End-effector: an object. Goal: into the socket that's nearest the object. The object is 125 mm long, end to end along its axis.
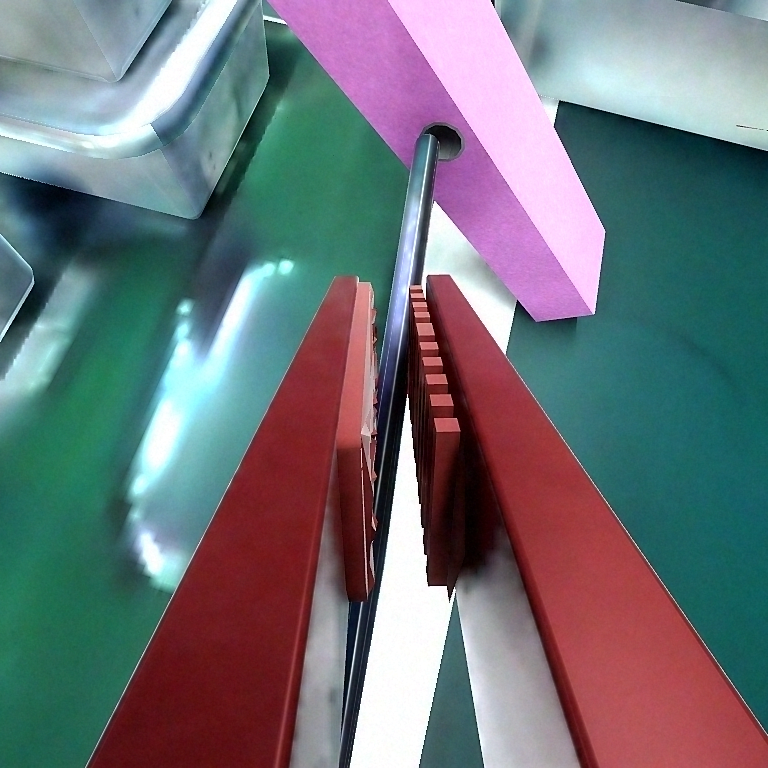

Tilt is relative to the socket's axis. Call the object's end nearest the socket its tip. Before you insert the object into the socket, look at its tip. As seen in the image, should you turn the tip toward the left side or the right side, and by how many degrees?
The right side, 7 degrees
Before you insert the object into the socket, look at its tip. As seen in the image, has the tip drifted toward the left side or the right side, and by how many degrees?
The left side, 7 degrees
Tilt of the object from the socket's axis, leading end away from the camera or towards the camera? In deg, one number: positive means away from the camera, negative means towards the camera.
+1
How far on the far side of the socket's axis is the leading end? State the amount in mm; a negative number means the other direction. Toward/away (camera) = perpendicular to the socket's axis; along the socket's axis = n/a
-1.3
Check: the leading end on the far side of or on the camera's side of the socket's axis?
camera's side
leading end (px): [427, 141]
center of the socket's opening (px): [441, 142]
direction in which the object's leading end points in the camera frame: [0.14, -0.93, 0.33]
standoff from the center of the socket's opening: 2.2 mm
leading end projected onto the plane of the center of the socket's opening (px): [430, 134]
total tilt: 7°
